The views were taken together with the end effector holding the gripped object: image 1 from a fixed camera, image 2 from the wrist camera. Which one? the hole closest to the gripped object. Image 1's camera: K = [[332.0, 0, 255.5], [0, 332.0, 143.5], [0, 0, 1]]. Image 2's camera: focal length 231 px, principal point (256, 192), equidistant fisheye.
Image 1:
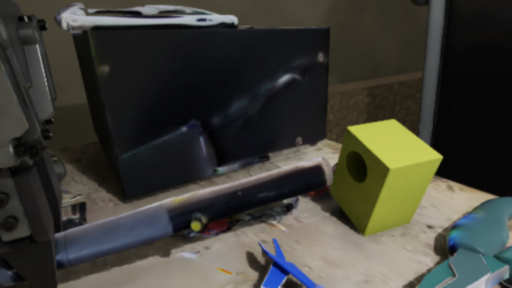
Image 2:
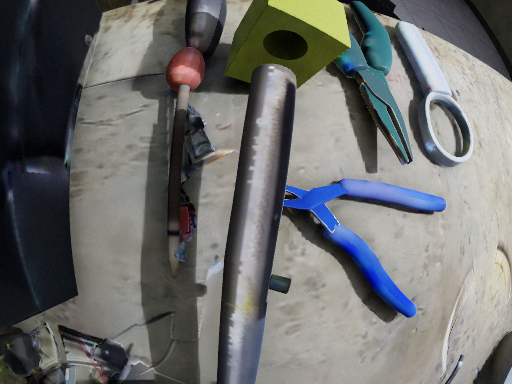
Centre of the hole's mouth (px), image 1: (356, 166)
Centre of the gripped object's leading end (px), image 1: (325, 170)
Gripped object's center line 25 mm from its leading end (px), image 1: (288, 182)
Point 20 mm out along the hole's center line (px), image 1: (327, 173)
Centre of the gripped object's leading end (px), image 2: (274, 75)
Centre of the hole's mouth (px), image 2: (285, 46)
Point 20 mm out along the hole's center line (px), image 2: (282, 79)
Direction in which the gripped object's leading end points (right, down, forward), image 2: [0.12, -0.99, 0.07]
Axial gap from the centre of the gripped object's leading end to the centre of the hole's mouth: 18.9 mm
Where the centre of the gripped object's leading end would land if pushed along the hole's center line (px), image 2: (277, 44)
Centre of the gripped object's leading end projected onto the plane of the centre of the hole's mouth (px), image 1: (352, 165)
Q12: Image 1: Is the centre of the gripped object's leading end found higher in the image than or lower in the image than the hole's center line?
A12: Higher
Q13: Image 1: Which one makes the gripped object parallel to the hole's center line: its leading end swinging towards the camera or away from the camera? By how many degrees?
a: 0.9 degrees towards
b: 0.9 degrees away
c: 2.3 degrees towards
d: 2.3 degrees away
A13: d
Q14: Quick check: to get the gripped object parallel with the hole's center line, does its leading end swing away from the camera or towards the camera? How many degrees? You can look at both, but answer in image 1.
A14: 2.3 degrees away
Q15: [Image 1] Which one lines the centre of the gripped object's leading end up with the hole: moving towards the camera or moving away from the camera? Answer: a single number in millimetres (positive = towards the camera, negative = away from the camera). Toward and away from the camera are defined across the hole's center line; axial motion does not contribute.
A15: +3.3
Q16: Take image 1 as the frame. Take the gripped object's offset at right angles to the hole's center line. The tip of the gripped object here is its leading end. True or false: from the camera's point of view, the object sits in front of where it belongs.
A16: False
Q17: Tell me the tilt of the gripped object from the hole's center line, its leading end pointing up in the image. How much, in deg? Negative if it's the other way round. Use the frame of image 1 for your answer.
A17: +4.0
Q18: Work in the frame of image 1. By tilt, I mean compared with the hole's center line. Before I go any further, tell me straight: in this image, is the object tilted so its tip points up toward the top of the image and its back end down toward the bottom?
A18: Yes
